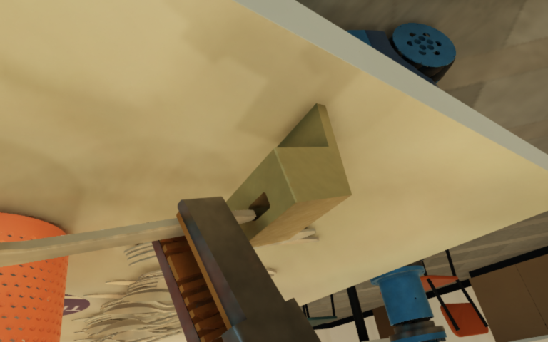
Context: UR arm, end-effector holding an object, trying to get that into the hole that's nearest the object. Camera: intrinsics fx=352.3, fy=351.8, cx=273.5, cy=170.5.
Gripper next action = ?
Tilt the object's tail end 11.7 deg away from the camera, pivoting on its leading end. Twist it 2.2 deg clockwise, as seen from its tail end. Shift the object 2.8 mm up in the image. Then slide it straight in.
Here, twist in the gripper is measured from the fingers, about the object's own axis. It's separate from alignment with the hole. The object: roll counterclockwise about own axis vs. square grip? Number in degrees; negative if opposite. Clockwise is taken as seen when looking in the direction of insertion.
-5.9
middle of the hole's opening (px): (258, 207)
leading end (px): (254, 215)
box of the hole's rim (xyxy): [247, 191, 270, 222]
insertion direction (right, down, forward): [0.80, -0.05, 0.60]
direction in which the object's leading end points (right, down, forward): [0.66, -0.02, 0.75]
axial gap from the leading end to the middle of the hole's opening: 2.2 mm
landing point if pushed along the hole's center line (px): (258, 214)
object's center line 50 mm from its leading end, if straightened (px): (119, 235)
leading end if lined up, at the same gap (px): (254, 208)
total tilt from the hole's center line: 11.7 deg
